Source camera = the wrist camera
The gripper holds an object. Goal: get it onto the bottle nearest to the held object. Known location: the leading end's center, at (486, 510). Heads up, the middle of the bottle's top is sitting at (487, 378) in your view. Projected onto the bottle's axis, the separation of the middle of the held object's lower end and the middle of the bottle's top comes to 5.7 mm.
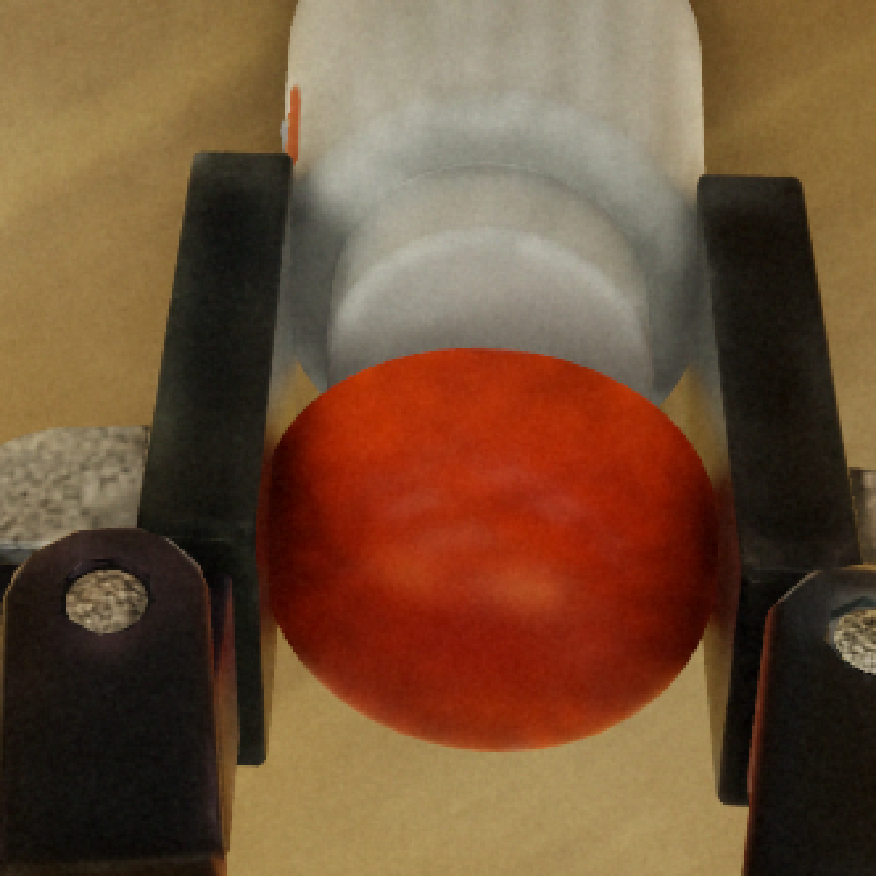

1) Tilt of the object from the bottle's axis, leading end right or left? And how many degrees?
0°

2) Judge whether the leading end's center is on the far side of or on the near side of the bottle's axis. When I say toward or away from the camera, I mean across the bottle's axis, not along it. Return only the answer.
far side

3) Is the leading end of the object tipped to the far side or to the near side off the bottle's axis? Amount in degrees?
13° to the near side
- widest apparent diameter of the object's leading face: 457 px
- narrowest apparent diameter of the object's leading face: 320 px
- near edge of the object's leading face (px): (490, 342)
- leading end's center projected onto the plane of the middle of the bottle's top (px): (487, 460)
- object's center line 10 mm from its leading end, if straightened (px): (485, 603)
